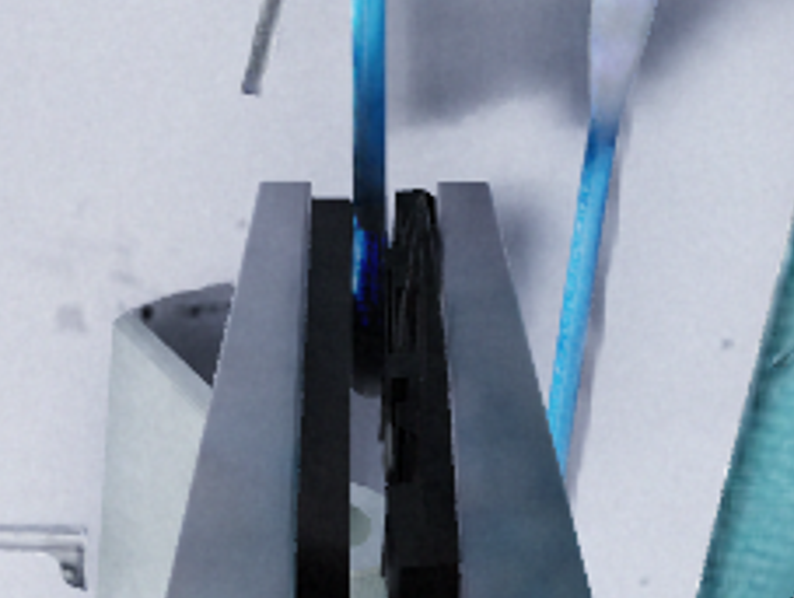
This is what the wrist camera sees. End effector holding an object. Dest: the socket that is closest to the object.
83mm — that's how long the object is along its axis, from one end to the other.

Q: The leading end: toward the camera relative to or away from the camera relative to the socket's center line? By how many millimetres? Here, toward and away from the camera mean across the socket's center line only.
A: away, 2 mm
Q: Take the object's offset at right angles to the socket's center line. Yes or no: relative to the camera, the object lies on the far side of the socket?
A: Yes
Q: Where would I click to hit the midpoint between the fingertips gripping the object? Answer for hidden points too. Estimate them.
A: x=372, y=308
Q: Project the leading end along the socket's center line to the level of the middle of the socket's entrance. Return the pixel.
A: x=356, y=514
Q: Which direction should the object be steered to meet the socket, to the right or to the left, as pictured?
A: It should be steered to the left.
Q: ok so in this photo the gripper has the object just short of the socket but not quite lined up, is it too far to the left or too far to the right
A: too far to the right
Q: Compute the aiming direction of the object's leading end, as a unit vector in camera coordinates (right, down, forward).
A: [0.04, 0.88, 0.47]
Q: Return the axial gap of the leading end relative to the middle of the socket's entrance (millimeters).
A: 11 mm
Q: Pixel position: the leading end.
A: x=372, y=394
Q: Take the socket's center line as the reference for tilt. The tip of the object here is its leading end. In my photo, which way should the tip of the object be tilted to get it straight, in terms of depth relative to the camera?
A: Away from the camera
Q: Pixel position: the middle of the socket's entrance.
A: x=331, y=523
